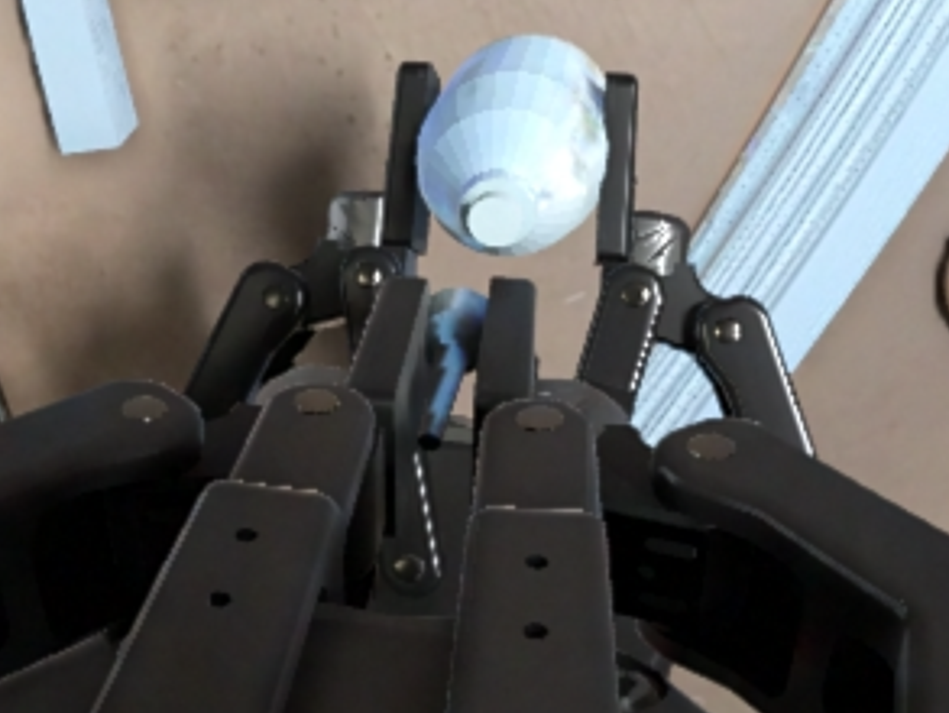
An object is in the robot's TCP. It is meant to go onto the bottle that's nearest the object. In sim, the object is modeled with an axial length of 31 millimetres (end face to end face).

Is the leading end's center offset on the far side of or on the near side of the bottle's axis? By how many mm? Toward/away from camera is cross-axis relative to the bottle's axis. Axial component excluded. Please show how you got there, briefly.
Leading end at [459, 325], bottle at [494, 222]
Gap along the axis ≈ 24.4 mm
Pushed straight on, it lands at [478, 261]
Its miss has a component of 41.9 px to the far side
Scale that way ≈ 5.31 px/mm
Offset = 41.9 / 5.31 = 7.9 mm
So: Far side, 7.9 mm
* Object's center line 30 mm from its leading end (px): [429, 432]
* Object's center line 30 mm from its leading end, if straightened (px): [428, 429]
